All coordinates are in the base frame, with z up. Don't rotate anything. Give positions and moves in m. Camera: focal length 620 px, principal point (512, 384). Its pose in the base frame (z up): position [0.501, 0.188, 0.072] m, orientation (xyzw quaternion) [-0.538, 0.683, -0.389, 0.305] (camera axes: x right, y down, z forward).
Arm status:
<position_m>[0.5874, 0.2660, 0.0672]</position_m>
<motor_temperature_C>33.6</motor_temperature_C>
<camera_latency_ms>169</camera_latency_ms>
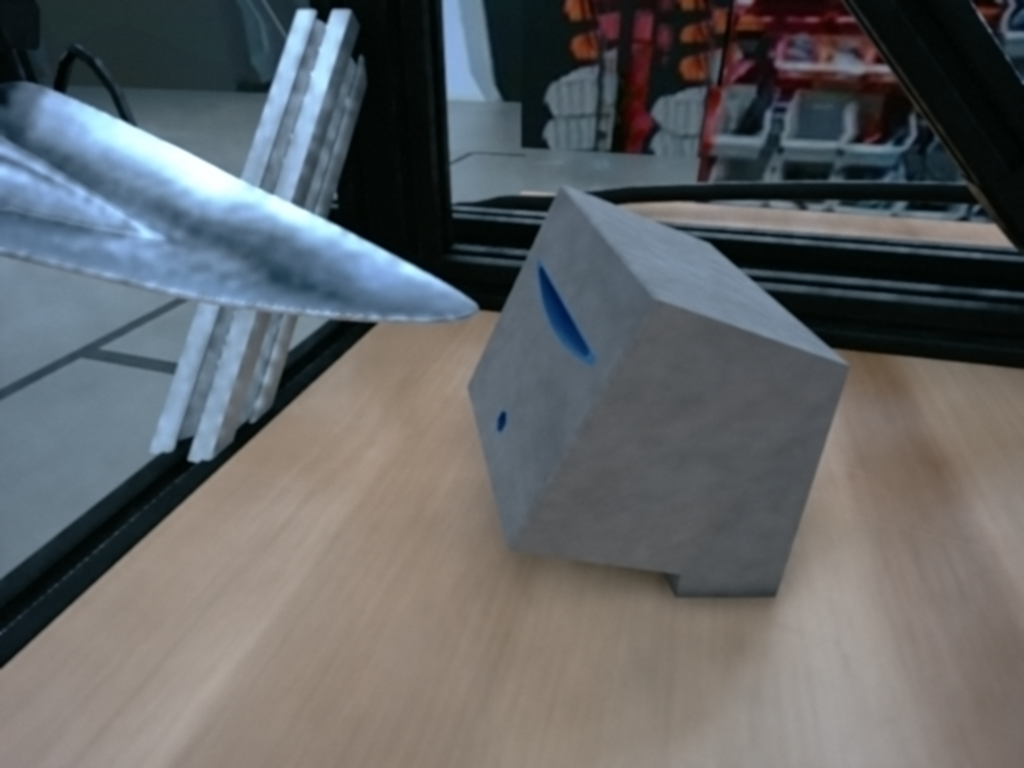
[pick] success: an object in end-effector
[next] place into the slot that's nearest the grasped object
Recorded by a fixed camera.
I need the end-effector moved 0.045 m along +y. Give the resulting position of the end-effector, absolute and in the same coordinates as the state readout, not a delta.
[0.5874, 0.3110, 0.0672]
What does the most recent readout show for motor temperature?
33.6 C
